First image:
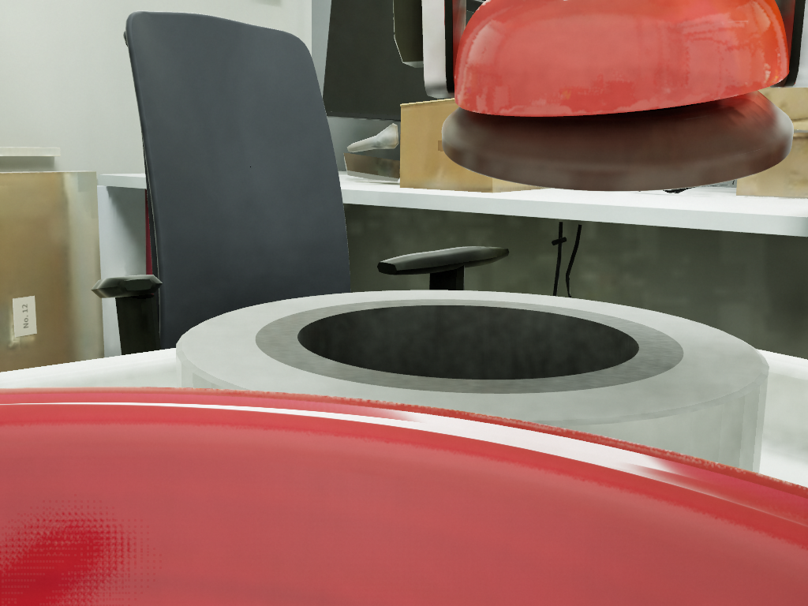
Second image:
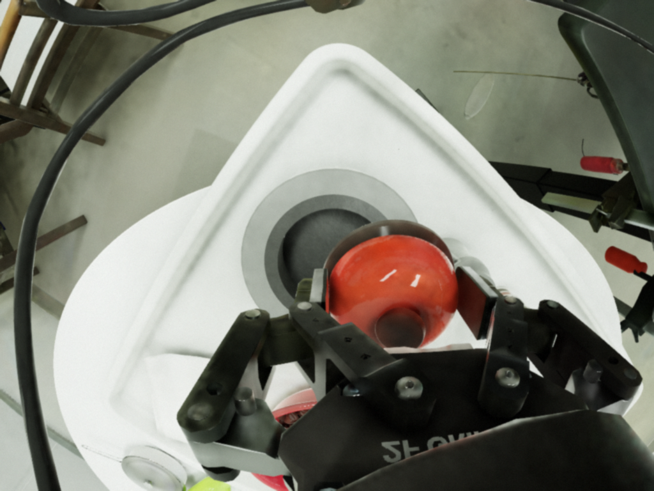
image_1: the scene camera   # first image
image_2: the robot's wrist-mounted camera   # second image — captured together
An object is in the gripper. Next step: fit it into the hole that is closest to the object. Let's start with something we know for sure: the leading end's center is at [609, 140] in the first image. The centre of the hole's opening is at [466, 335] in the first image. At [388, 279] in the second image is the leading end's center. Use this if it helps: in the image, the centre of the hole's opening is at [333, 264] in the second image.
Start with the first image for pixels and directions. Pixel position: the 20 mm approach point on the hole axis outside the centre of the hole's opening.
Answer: [468, 246]
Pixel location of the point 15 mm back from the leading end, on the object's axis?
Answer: [612, 69]
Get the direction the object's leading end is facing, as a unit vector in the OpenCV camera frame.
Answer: [0.05, 0.91, 0.42]
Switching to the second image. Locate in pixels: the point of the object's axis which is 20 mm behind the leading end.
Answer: [394, 303]
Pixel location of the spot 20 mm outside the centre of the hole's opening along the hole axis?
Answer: [334, 275]
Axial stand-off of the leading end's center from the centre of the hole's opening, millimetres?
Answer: 43.4 mm
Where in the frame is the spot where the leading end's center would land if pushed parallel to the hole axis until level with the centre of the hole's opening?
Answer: [376, 254]
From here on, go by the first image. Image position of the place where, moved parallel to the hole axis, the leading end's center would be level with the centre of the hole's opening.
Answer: [598, 337]
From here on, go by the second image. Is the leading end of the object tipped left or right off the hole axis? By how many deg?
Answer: 5 degrees right
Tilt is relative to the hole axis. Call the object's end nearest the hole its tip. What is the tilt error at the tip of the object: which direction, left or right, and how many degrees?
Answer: Right, 5°
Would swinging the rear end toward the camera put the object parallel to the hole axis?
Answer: Yes
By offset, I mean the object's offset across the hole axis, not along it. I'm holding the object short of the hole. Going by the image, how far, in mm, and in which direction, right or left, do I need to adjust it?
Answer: 29.6 mm, left
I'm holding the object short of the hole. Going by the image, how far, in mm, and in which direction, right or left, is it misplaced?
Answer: 29.6 mm, right
